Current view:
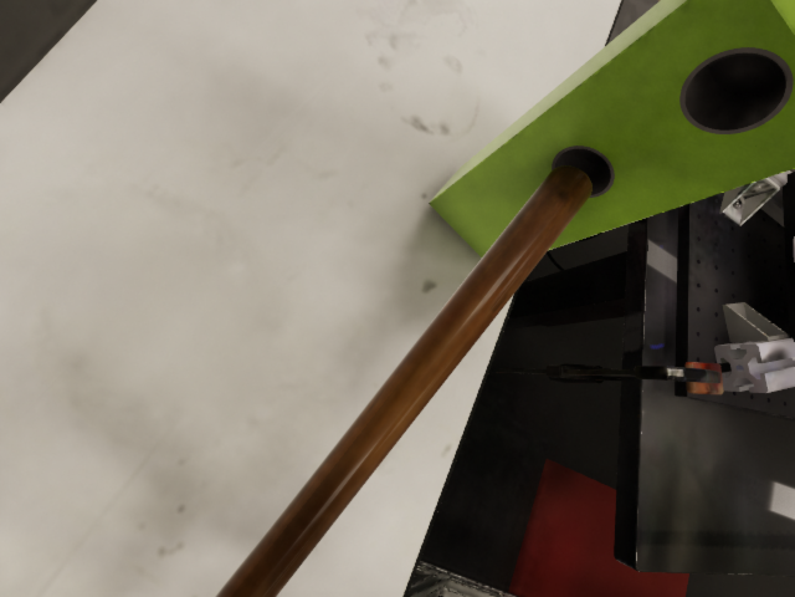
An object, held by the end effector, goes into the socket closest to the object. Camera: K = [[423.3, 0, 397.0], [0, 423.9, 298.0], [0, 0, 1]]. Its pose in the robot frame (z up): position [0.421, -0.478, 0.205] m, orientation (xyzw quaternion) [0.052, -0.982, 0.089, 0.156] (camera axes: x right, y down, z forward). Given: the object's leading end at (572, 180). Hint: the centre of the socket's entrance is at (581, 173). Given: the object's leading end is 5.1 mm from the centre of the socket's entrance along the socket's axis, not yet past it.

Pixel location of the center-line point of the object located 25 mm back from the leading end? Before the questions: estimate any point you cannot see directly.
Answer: (534, 228)
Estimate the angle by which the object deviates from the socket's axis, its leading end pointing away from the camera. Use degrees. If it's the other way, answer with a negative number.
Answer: -3.3
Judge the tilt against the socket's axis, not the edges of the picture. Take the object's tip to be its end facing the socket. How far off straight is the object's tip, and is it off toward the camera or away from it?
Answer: 3.3°, toward the camera
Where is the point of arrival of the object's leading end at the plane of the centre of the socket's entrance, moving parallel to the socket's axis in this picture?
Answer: (579, 171)
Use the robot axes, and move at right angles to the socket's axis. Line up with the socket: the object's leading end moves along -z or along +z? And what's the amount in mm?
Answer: 0.3 mm +z
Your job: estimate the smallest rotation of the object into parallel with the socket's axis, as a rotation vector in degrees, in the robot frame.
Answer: [3, -2, 1]
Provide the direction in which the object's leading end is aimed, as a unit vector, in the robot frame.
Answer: [-0.58, -0.81, 0.06]
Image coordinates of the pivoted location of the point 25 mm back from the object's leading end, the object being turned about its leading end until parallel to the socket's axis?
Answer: (537, 228)
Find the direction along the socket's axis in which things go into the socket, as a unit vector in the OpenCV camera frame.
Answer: [0.60, -0.73, 0.33]
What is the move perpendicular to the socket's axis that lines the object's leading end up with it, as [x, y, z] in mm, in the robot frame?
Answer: [-0.7, 0.5, 0.3]
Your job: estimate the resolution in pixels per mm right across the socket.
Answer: 2.8
